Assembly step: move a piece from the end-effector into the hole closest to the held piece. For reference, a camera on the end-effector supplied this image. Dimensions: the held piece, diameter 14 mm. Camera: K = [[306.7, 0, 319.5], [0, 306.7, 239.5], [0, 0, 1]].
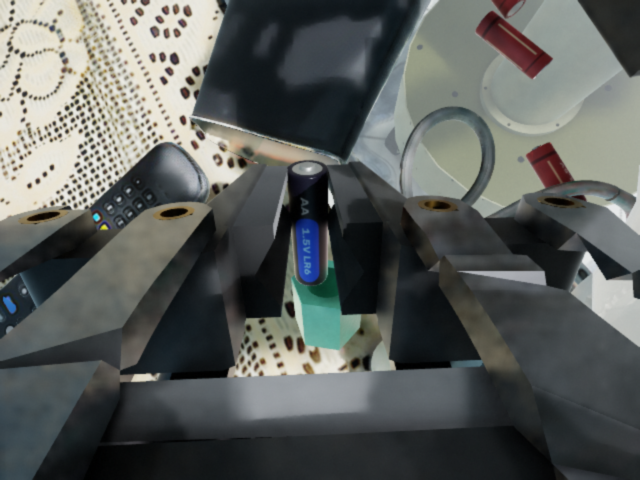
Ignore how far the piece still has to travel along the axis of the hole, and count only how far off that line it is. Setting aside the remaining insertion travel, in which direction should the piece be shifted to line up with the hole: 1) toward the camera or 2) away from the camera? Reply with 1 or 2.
2
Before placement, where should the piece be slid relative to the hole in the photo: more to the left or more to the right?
It should be slid more to the right.
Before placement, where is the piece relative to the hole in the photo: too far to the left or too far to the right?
It's too far to the left.
